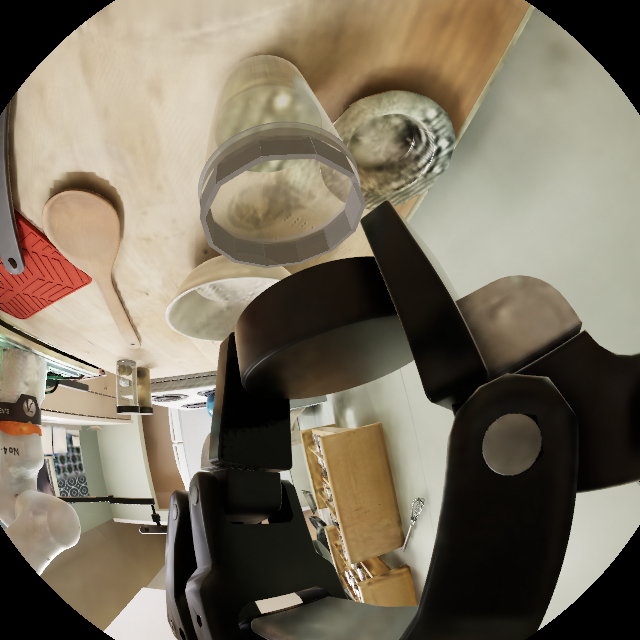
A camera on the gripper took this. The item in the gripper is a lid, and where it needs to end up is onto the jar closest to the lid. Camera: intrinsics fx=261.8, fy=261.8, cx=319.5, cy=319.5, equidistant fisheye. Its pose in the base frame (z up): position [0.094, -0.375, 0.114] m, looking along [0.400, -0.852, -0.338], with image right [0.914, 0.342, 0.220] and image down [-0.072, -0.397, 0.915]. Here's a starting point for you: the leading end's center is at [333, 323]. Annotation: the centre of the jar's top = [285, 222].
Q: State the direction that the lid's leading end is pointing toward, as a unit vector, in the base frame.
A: [0.02, -0.14, -0.99]
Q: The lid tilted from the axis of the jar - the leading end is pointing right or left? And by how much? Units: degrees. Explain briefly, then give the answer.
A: Leading end at [333, 323]
10 mm back along its center line: [345, 359]
If it were straight, that would be at [343, 360]
The difference has a component of 1.9 px right
At about 4.06 px/mm, that's 1.9 / 4.06 = 0.5 mm
Its back end leans asin(0.5 / 10) = 3° that way, so its leading end points left
=> left, 3 degrees
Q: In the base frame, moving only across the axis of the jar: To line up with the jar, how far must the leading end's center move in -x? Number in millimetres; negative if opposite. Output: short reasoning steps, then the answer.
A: Move right ≈ -6.2 mm, along [0.90, 0.43, 0.00]
Move away from the camera ≈ -12.0 mm, along [0.43, -0.90, 0.00]
x: -6.2 × 0.9 + -12.0 × 0.43 = -10.7 mm
=> 10.7
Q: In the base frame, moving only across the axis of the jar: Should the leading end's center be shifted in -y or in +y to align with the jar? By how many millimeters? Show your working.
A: Move right ≈ -6.2 mm, along [0.90, 0.43, 0.00]
Move away from the camera ≈ -12.0 mm, along [0.43, -0.90, 0.00]
y: -6.2 × 0.43 + -12.0 × -0.9 = 8.1 mm
=> +y, 8.1 mm
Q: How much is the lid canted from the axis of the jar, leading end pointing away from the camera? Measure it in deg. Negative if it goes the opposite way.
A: 8
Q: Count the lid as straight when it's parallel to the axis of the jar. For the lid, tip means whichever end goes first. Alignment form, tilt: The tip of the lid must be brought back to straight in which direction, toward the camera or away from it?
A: The tip must be brought back 8° toward the camera.
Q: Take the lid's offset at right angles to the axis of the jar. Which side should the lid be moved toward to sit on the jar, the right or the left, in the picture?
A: left
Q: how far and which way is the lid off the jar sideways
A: 6.2 mm right
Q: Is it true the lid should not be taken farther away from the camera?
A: Yes
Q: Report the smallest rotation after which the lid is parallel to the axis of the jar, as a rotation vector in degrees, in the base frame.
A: [8, 1, 0]
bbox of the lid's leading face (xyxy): [235, 255, 423, 362]
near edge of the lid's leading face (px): [323, 261]
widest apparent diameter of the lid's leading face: 196 px
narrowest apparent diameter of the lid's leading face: 94 px
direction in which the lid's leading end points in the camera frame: [-0.25, -0.85, 0.46]
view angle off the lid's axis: 64 degrees
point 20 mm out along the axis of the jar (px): [298, 287]
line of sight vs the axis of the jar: 48 degrees
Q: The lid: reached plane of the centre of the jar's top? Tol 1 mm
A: no
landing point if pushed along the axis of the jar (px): [312, 243]
